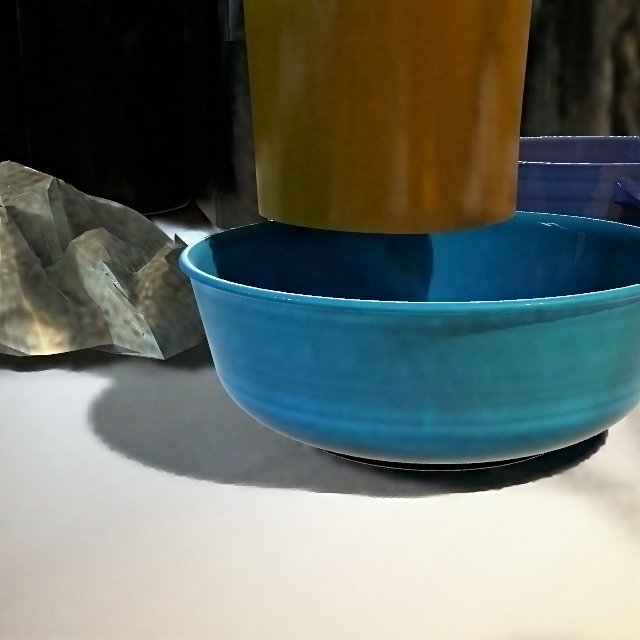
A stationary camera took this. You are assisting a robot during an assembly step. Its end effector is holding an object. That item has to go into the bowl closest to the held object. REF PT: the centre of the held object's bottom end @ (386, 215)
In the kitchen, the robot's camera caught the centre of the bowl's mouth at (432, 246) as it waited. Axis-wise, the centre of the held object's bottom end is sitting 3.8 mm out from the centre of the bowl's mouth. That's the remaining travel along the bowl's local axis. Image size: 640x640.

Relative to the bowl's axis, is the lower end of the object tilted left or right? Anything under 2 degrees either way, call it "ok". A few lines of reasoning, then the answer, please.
Lower end at (386, 215)
50 mm back along its center line: (386, 10)
If it were straight, that would be at (385, 10)
The difference has a component of 0.6 px right
At about 4.14 px/mm, that's 0.6 / 4.14 = 0.1 mm
Its back end leans asin(0.1 / 50) = 0° that way
Answer: ok
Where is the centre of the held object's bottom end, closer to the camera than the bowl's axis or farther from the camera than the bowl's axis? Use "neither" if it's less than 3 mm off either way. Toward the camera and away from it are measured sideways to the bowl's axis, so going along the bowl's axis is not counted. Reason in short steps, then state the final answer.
Lower end at (386, 215), bowl at (432, 246)
Gap along the axis ≈ 3.8 mm
Pushed straight in, it lands at (386, 230)
Its miss has a component of 15.6 px farther from the camera
Scale that way ≈ 0.72 px/mm
Offset = 15.6 / 0.72 = 21.7 mm
Answer: Farther
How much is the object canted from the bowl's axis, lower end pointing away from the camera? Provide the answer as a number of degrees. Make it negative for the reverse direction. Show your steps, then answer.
If it were straight, the object would be seen about 81° from end-on
It's seen about 83° from end-on
Its back end leans 83 - 81 = 2° farther from the camera, so its lower end points closer to the camera
Answer: -2
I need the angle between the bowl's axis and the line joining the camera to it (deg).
80
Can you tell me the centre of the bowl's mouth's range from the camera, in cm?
25.5 cm
